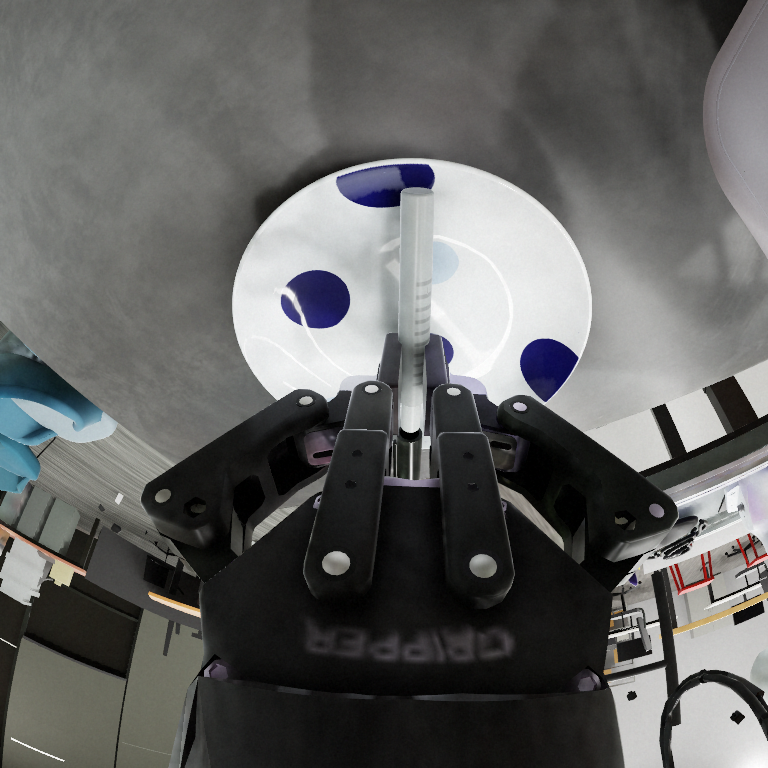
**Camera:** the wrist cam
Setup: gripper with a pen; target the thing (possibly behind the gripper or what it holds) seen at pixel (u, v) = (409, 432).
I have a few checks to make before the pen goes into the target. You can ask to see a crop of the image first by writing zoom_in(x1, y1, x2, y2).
zoom_in(360, 380, 460, 480)
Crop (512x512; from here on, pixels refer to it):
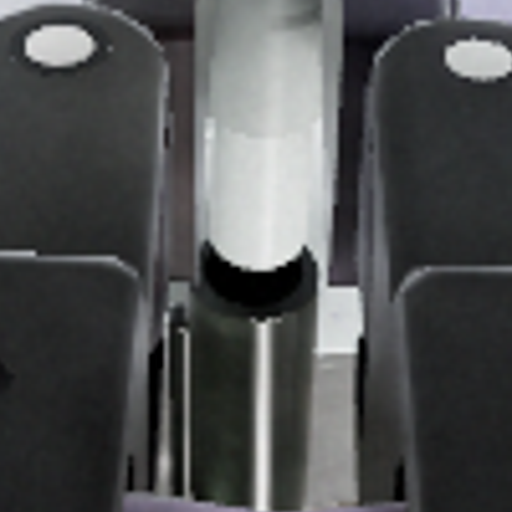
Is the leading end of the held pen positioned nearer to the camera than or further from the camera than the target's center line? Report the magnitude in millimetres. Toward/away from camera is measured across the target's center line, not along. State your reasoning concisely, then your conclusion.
Leading end at (257, 232), target at (253, 271)
Gap along the axis ≈ 5.0 mm
Pushed straight in, it lands at (256, 272)
Its miss has a component of 0.9 px nearer to the camera
Scale that way ≈ 7.72 px/mm
Offset = 0.9 / 7.72 = 0.1 mm
=> Nearer, 0.1 mm
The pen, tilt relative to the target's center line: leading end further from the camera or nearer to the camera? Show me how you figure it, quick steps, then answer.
If it were straight, the pen would be seen about 46° from end-on
It's seen about 41° from end-on
Its back end leans 46 - 41 = 5° nearer to the camera, so its leading end points further from the camera
=> Further
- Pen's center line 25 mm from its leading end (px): (266, 27)
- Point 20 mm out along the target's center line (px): (259, 102)
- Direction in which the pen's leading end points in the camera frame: [0.02, 0.73, 0.68]
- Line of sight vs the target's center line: 45°
